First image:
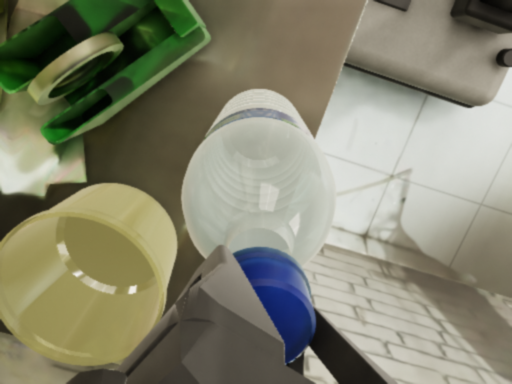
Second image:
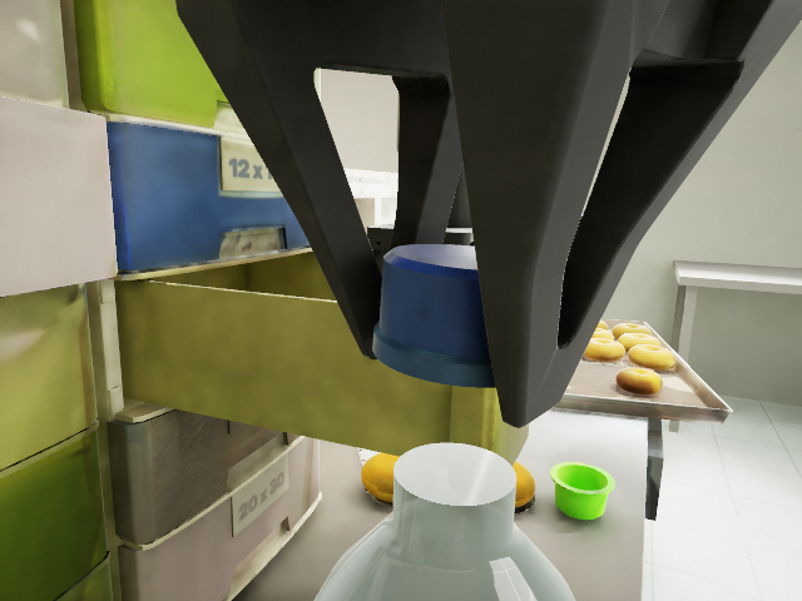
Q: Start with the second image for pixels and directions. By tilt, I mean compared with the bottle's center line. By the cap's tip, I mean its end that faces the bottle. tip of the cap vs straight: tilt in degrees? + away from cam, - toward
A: +2°

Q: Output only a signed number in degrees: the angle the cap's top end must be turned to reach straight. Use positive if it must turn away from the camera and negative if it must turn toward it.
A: 2

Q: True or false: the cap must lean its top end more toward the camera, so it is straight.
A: False

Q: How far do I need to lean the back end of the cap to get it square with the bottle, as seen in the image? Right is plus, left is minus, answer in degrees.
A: -3°

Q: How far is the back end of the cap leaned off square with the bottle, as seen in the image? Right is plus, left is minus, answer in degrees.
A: 3°

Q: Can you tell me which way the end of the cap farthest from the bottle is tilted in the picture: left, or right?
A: Right
